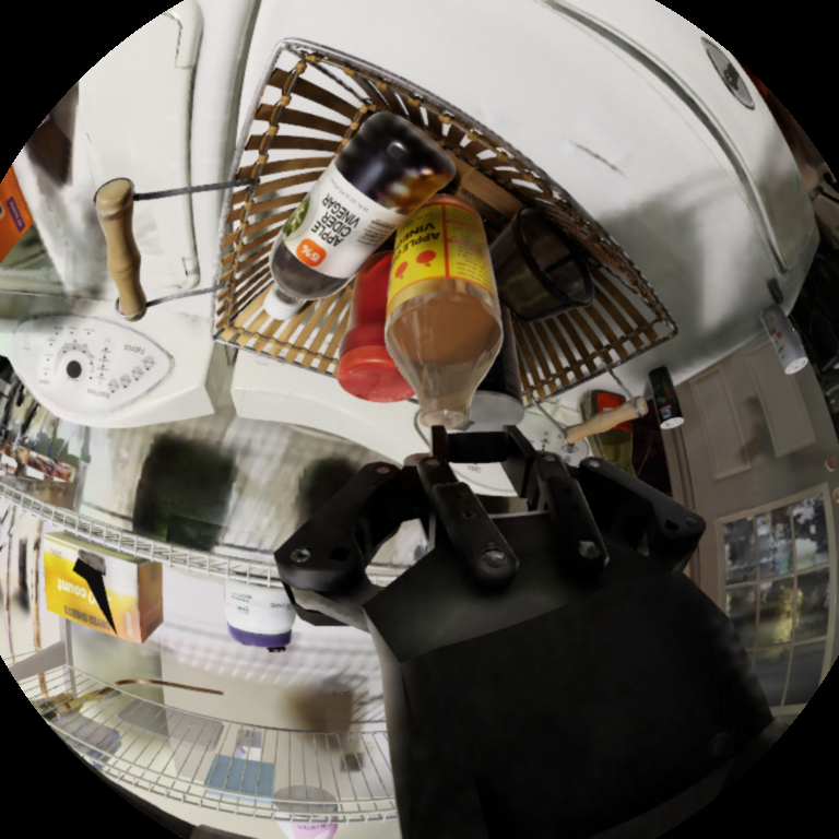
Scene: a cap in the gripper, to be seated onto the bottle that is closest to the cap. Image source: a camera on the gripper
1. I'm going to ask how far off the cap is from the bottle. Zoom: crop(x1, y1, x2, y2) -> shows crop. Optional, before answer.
crop(360, 330, 550, 520)
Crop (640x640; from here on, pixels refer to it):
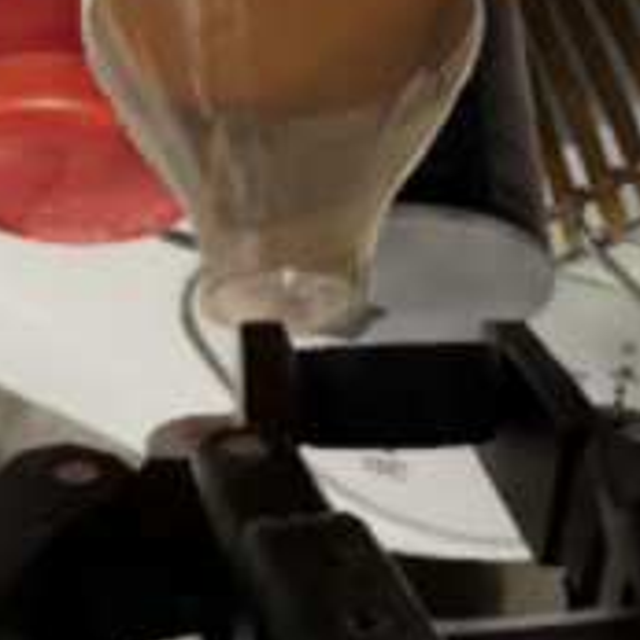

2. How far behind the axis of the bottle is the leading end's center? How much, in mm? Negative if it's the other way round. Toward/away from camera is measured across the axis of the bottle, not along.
-4.1

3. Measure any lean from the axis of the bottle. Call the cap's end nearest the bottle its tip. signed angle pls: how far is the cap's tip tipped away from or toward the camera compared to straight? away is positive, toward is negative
-20.1°
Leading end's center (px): [393, 346]
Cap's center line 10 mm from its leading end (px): [394, 416]
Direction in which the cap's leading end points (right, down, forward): [-0.02, -1.00, 0.07]
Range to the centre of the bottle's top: 16.8 cm
